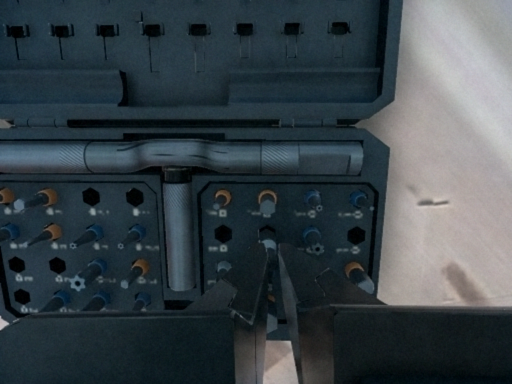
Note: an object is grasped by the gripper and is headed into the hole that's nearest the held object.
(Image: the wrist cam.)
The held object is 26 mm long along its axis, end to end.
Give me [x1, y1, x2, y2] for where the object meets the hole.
[210, 190, 310, 290]
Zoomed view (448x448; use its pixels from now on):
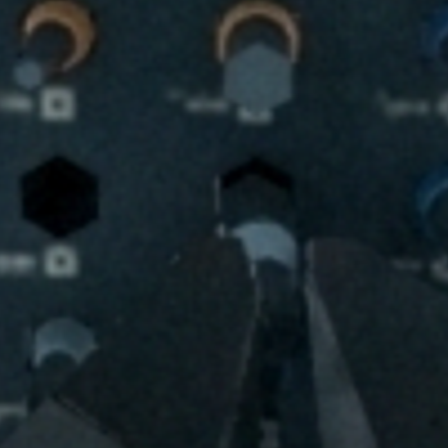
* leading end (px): x=252, y=207
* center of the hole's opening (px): x=256, y=199
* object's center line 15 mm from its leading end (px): x=265, y=286
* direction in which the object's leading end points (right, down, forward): [-0.03, -0.27, 0.96]
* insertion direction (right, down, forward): [0.04, -0.19, 0.98]
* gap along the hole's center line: 1 mm
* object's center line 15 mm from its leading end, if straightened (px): x=252, y=272
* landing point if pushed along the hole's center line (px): x=252, y=205
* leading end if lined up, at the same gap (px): x=256, y=202

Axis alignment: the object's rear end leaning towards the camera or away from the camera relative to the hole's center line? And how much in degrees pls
5° away

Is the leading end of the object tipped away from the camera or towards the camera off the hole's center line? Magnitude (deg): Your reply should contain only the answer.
5° towards

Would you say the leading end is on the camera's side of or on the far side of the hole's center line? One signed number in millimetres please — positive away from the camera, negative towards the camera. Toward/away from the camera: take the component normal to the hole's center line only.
+1
